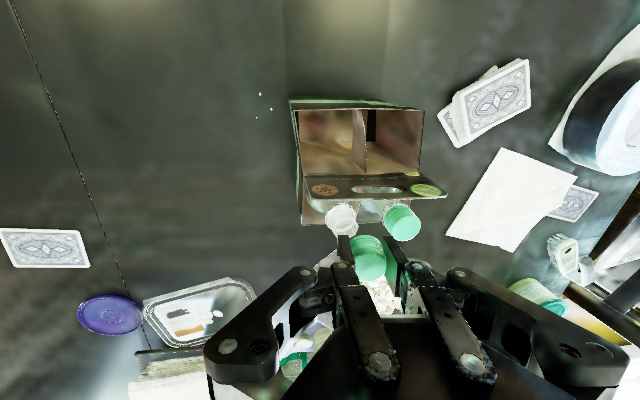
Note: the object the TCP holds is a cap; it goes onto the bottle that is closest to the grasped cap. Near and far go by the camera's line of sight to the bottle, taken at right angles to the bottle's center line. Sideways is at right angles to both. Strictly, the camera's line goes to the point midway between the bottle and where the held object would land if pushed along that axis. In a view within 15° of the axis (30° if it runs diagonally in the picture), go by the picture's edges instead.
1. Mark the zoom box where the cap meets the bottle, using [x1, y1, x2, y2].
[310, 190, 410, 290]
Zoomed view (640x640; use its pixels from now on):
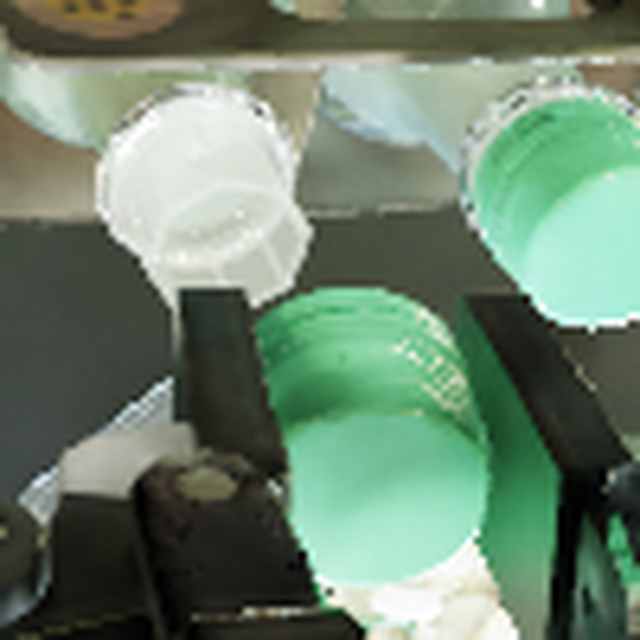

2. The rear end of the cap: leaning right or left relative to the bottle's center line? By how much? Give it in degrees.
Left, 9°

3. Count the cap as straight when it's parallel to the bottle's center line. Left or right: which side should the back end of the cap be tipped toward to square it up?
Right

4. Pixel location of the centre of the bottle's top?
(228, 250)

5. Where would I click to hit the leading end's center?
(343, 380)

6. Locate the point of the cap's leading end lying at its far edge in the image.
(379, 461)

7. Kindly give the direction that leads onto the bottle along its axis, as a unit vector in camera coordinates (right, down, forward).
[-0.16, -0.46, 0.87]

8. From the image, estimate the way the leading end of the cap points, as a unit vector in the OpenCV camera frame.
[0.01, -0.49, 0.87]

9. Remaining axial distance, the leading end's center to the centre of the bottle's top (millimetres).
28.4 mm

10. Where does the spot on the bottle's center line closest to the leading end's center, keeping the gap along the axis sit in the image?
(292, 398)

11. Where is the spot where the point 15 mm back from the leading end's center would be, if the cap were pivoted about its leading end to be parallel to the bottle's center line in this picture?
(389, 475)

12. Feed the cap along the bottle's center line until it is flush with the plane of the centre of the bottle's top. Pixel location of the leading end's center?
(272, 233)
